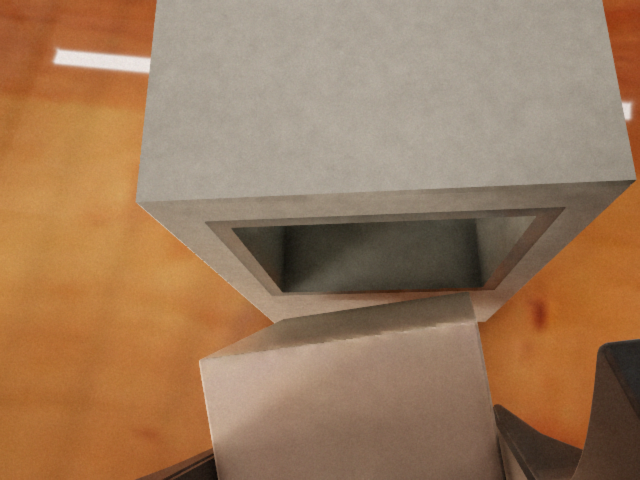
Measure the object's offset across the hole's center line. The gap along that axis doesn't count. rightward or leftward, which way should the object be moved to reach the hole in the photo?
rightward
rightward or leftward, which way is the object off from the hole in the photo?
leftward
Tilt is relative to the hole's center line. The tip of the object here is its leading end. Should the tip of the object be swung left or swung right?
It should be swung right.
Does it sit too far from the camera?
Yes.
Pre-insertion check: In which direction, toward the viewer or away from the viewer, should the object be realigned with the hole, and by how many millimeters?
Toward the viewer, 5.3 mm
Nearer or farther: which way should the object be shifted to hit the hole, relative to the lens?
Nearer
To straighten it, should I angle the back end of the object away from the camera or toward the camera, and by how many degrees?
Toward the camera, 17 degrees
